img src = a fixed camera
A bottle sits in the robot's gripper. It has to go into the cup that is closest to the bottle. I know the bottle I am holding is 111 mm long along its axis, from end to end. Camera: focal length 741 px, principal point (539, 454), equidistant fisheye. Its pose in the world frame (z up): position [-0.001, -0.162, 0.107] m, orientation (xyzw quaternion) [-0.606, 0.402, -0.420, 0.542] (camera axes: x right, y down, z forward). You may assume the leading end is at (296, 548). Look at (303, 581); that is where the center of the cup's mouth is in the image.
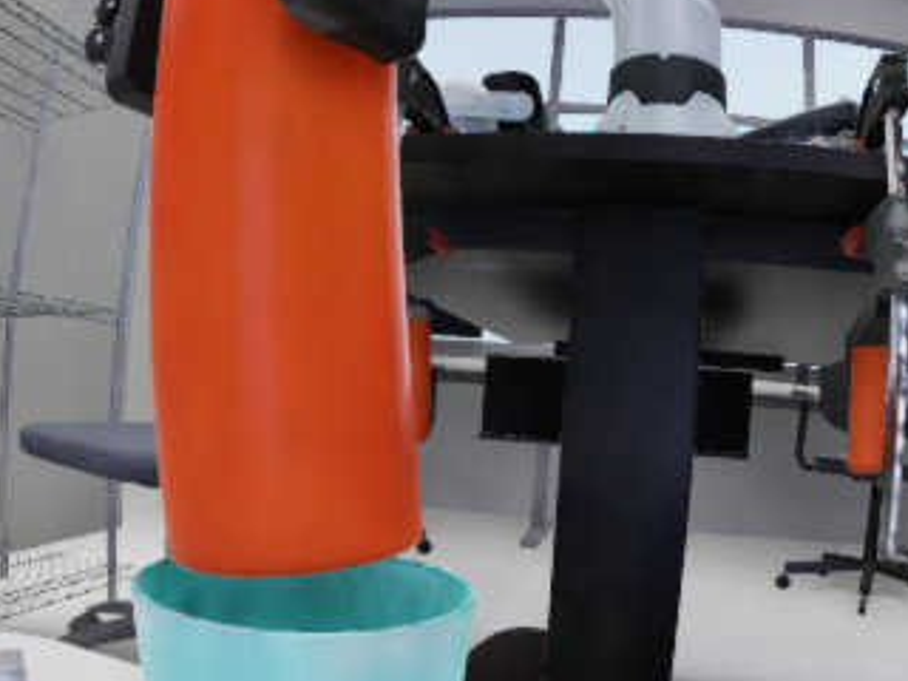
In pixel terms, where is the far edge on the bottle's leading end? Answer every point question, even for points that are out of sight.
(297, 525)
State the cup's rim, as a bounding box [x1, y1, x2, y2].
[140, 548, 466, 633]
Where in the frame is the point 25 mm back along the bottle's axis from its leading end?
(283, 366)
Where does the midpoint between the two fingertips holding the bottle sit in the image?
(249, 78)
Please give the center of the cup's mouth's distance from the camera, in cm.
10.6 cm
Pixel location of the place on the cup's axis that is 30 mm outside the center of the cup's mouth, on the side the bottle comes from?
(313, 365)
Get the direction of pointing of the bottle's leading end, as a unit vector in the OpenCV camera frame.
[0.04, 0.99, 0.10]
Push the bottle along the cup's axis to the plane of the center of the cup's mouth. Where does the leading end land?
(295, 581)
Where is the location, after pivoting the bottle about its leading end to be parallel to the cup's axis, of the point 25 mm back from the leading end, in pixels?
(305, 366)
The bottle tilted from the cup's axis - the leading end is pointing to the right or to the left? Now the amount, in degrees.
right, 7 degrees
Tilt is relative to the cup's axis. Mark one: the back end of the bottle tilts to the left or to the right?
left
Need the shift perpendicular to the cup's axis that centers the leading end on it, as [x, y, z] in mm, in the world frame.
[0.6, -1.0, 0.0]
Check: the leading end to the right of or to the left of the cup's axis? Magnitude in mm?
left, 1.1 mm
